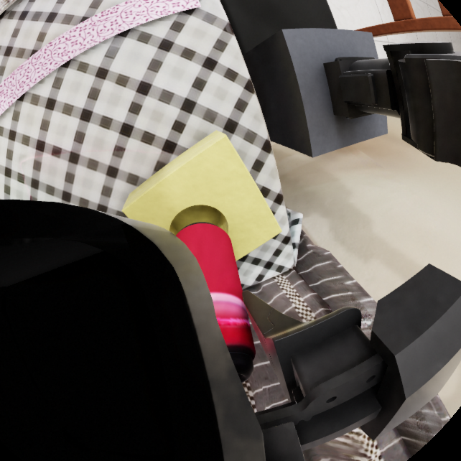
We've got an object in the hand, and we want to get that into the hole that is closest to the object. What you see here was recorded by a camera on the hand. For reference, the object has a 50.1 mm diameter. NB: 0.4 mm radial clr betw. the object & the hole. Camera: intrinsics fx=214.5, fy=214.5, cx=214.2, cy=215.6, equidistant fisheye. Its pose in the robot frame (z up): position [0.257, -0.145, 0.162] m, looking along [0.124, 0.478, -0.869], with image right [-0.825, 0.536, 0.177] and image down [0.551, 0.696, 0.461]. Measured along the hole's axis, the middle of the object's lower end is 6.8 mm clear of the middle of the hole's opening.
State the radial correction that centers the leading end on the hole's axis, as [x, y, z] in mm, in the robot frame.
[-4.1, -6.9, 0.0]

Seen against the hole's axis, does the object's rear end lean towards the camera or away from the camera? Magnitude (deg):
0 deg

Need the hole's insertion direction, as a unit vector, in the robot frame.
[0.00, 0.00, -1.00]

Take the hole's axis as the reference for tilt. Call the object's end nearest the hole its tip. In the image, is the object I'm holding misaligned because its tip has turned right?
Yes

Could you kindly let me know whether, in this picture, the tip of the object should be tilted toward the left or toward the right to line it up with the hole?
The tip should be tilted toward the left.

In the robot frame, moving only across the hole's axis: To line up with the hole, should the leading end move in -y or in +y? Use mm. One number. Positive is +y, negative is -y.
-7

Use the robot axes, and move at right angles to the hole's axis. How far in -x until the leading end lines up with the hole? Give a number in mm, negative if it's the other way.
4

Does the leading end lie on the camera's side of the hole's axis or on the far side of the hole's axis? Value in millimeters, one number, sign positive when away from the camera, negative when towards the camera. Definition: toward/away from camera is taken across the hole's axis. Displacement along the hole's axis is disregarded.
8

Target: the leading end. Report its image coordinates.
(200, 244)

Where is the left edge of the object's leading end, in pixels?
(175, 248)

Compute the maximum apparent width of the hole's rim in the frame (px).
59 px

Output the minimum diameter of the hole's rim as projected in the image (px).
50 px

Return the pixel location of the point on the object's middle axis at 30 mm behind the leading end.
(203, 268)

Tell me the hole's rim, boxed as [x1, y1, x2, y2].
[169, 204, 228, 255]

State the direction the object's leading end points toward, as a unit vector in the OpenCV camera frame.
[-0.12, -0.47, 0.87]

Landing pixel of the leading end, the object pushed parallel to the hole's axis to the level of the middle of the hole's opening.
(199, 239)

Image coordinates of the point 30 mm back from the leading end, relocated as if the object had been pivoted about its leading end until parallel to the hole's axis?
(206, 267)
